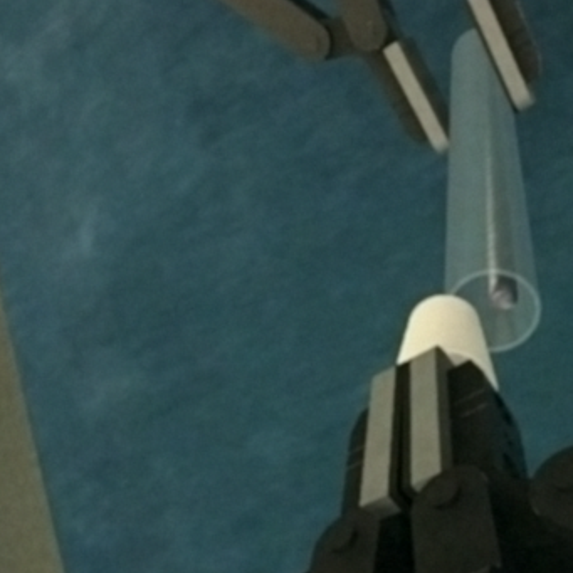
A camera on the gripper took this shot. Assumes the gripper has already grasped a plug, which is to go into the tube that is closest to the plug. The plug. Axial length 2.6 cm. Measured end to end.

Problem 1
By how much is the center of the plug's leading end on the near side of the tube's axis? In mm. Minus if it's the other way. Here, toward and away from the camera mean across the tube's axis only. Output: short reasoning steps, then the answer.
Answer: Leading end at (444,324), tube at (492,313)
Gap along the axis ≈ 1.7 mm
Pushed straight in, it lands at (444,320)
Its miss has a component of 5.6 px to the far side
Scale that way ≈ 3.92 px/mm
Offset = 5.6 / 3.92 = 1.4 mm
So: -1.4

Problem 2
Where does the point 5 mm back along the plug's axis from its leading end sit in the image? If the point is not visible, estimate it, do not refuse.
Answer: (444,336)

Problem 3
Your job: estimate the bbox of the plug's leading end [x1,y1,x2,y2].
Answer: [409, 293, 479, 353]

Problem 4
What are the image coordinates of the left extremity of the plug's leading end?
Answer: (409,325)

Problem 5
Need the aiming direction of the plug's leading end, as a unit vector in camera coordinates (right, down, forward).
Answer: [0.04, -0.64, 0.76]

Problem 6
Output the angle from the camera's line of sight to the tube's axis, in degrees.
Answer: 31 degrees

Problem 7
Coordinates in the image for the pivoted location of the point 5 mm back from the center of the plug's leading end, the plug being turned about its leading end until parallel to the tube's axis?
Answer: (443,336)
